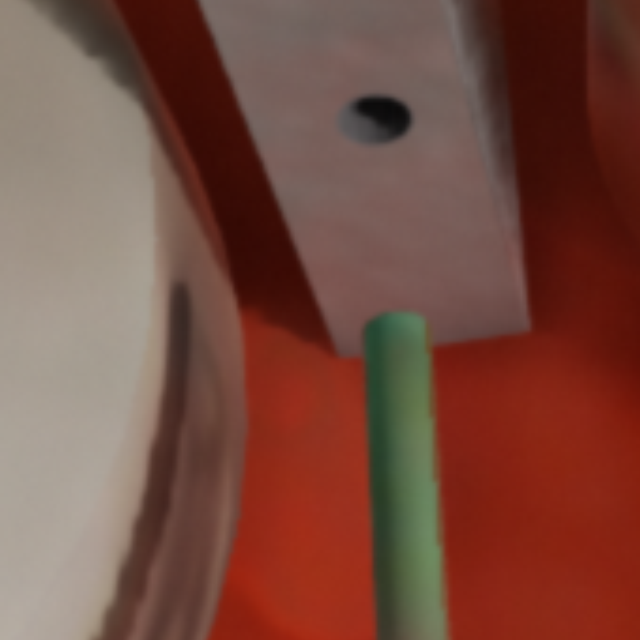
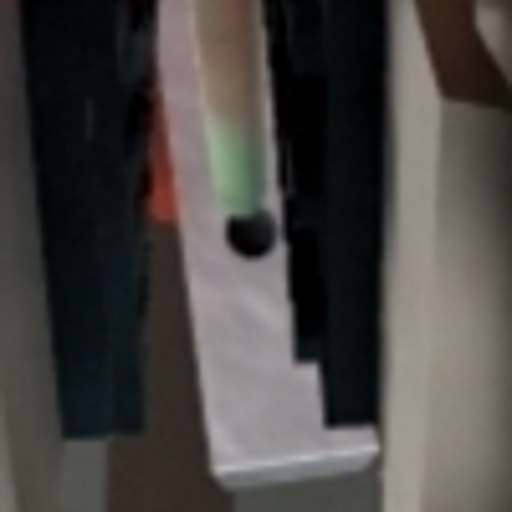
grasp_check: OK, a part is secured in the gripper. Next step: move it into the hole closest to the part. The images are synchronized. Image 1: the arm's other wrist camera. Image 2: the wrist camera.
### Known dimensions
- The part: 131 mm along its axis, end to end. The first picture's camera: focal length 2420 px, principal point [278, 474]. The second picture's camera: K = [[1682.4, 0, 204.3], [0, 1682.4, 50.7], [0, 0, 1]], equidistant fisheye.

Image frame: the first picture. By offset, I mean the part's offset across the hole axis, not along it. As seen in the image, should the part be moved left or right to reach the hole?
Left

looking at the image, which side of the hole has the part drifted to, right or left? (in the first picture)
right

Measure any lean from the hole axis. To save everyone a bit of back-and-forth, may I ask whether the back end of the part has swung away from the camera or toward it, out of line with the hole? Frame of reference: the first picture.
Away

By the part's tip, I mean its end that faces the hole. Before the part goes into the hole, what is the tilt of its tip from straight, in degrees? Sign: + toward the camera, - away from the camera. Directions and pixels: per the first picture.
+4°

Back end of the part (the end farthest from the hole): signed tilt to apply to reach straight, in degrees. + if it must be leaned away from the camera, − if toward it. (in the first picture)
-4°
